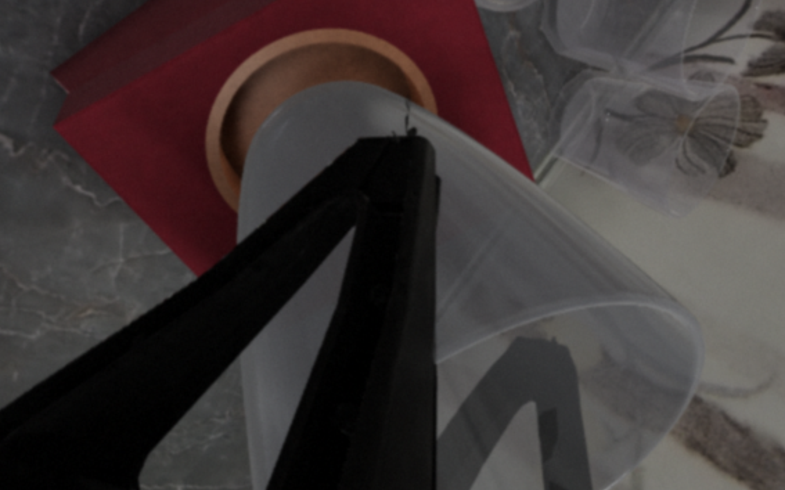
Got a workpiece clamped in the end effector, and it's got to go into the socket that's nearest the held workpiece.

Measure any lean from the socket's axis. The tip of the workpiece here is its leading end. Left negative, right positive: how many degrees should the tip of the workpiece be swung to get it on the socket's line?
4°
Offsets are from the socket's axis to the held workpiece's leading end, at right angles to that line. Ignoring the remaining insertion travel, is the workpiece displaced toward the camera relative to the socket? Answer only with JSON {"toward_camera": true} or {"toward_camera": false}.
{"toward_camera": false}
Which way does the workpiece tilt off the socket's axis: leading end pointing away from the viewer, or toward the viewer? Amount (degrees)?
4 degrees toward
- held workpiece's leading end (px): (334, 161)
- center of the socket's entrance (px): (327, 145)
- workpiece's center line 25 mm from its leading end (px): (361, 211)
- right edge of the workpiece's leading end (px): (413, 125)
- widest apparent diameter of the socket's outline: 211 px
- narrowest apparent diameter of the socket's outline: 185 px
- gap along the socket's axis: 8.8 mm
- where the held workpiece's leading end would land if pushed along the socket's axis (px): (328, 147)
